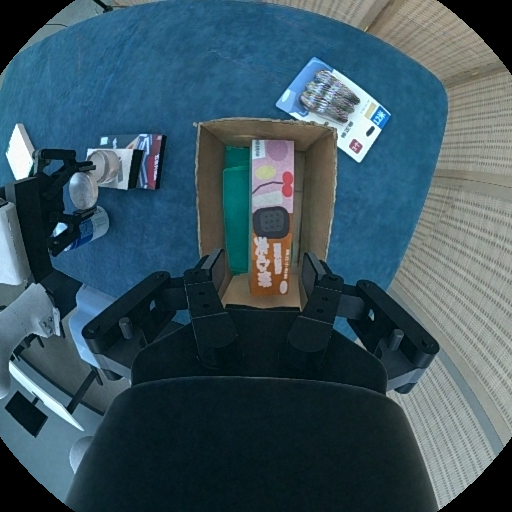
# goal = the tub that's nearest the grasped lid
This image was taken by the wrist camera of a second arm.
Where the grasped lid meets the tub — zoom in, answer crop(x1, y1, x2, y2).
crop(20, 120, 130, 230)
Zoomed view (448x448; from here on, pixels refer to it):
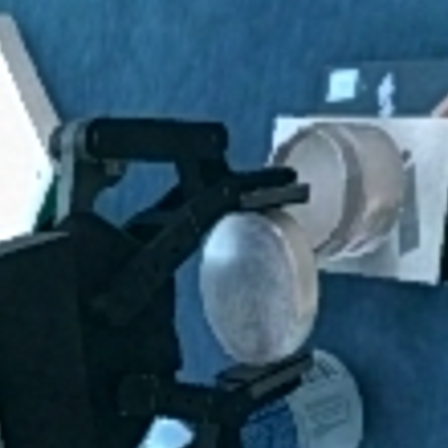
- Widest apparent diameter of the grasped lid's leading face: 155 px
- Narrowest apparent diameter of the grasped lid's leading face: 97 px
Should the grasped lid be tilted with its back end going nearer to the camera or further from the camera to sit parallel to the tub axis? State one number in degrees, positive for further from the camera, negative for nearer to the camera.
-1
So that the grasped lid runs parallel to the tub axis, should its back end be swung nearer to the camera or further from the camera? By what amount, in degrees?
Nearer, 1 degree
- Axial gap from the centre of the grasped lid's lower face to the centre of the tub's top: 22.8 mm
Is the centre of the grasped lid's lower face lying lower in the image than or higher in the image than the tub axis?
Lower
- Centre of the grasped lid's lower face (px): (268, 281)
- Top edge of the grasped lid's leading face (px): (261, 203)
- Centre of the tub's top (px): (301, 192)
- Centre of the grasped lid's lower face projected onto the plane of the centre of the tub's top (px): (307, 273)
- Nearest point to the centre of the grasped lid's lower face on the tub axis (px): (261, 195)
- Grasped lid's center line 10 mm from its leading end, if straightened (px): (250, 285)
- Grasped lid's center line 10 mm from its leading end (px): (249, 287)
